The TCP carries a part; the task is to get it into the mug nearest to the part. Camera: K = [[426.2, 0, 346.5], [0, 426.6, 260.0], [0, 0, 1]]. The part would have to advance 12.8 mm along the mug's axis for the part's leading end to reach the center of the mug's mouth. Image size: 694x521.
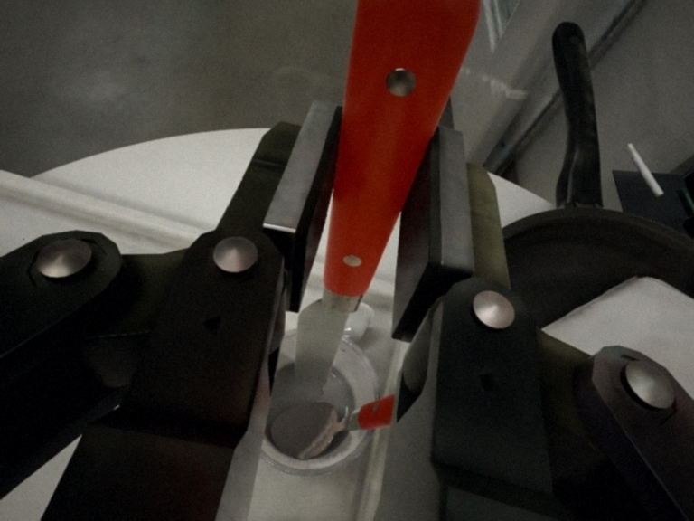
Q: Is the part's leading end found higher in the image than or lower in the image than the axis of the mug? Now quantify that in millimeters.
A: higher, 0.5 mm
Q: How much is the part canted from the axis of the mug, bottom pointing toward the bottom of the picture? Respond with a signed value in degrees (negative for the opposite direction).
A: 10
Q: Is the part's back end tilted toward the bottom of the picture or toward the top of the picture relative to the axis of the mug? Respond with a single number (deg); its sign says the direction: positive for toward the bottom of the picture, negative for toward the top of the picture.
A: -10
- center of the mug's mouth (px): (310, 396)
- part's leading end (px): (312, 393)
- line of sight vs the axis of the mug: 5 degrees
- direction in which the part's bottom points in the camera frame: [-0.14, 0.53, 0.83]
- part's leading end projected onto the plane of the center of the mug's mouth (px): (311, 395)
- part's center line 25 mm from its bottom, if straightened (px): (313, 388)
